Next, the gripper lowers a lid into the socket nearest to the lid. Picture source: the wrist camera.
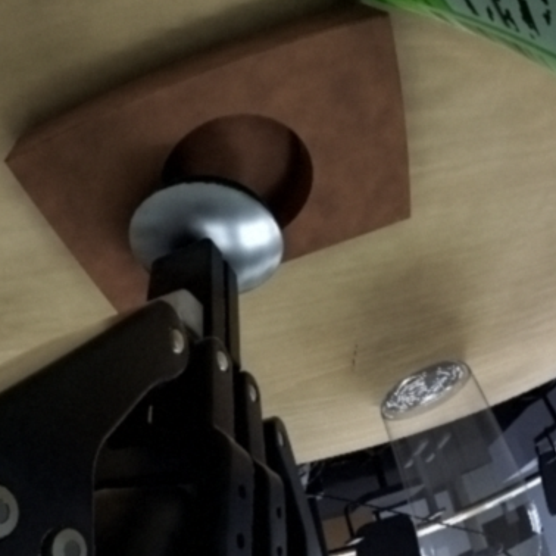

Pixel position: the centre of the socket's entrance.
(238, 186)
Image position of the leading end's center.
(207, 230)
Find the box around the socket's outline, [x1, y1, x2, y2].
[160, 113, 312, 246]
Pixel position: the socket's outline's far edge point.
(250, 243)
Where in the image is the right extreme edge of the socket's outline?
(312, 168)
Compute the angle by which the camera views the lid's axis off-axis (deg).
42.3 degrees
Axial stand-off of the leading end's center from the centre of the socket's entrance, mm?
6 mm
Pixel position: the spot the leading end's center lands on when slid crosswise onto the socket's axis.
(241, 196)
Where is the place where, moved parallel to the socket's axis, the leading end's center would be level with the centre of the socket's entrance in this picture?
(205, 219)
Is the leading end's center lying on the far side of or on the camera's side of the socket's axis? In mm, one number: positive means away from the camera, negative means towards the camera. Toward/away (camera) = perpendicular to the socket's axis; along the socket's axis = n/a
10
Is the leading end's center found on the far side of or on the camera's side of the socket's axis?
Far side
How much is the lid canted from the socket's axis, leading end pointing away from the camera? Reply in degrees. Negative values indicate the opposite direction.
-1.2
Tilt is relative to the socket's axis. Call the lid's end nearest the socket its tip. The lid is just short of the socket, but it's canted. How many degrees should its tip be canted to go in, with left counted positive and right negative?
+13.6°
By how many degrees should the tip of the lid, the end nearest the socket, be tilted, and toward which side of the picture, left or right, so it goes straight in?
13.6° to the left
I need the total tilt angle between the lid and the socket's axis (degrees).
13.7 degrees
